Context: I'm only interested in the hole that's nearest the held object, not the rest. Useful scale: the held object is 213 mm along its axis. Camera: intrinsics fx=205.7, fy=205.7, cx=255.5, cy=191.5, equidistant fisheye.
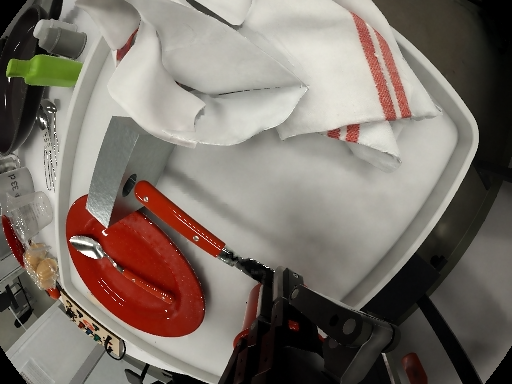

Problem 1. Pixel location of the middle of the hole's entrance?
(129, 185)

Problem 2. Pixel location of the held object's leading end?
(136, 185)

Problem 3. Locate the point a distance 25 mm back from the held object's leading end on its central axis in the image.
(157, 203)

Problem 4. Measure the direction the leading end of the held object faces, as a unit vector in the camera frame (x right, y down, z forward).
[-0.82, -0.57, -0.01]

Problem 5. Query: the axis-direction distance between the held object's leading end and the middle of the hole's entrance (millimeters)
5.3

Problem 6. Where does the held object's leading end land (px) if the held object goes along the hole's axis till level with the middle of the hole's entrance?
(131, 181)

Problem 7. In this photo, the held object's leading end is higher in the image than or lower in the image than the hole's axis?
higher

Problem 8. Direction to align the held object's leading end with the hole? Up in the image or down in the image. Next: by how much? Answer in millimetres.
3.8 mm down

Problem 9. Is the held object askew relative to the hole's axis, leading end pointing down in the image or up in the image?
up

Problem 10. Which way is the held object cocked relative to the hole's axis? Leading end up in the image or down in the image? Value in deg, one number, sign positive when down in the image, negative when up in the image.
-2.6

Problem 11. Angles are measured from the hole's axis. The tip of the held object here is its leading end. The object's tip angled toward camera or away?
away

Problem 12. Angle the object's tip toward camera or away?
toward

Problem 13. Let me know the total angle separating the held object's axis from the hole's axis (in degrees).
4.3
